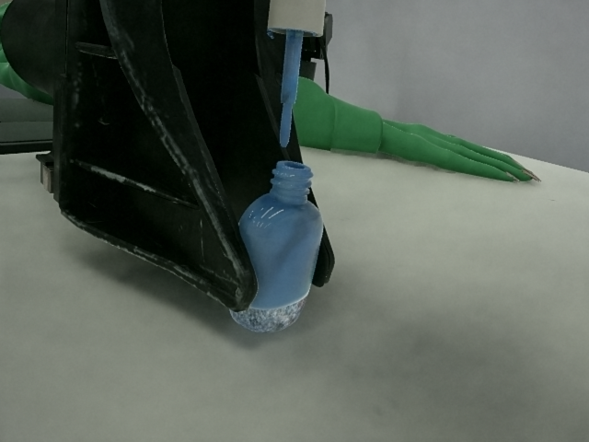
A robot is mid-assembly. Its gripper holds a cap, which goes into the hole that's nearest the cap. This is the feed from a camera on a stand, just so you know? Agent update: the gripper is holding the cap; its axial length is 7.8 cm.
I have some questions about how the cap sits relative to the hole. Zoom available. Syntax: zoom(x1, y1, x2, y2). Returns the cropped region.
zoom(210, 60, 350, 200)
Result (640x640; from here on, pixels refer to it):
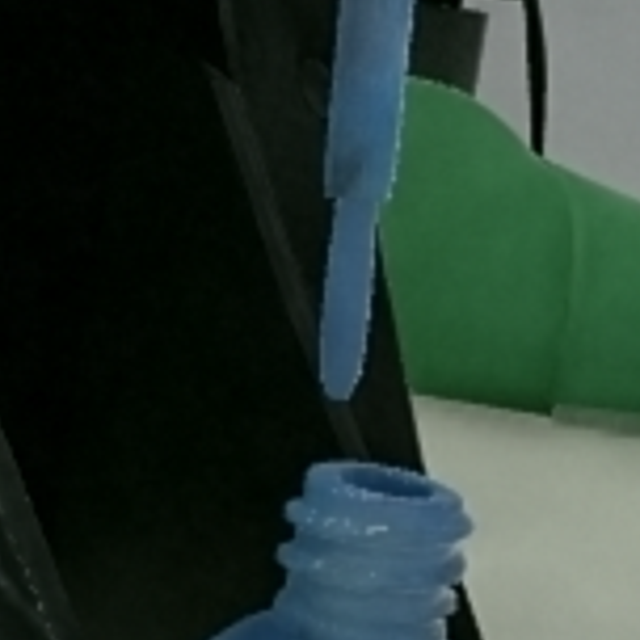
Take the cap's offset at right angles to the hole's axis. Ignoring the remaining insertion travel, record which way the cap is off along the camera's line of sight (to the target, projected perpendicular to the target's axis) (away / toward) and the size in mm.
Away, 9 mm
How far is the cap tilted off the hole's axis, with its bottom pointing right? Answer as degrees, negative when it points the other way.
4
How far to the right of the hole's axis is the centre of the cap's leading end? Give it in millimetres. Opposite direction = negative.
-4
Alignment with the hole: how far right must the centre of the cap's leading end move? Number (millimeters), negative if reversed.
4
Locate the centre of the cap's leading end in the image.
(337, 397)
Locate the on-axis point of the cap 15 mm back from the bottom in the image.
(359, 178)
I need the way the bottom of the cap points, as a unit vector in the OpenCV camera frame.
[-0.11, 0.96, 0.28]
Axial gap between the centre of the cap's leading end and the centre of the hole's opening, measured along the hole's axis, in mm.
3 mm
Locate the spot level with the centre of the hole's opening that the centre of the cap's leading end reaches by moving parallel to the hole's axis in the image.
(329, 443)
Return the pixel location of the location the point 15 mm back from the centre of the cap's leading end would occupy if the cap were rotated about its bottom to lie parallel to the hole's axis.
(374, 181)
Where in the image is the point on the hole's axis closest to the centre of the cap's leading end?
(395, 435)
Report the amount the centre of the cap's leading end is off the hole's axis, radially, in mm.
10
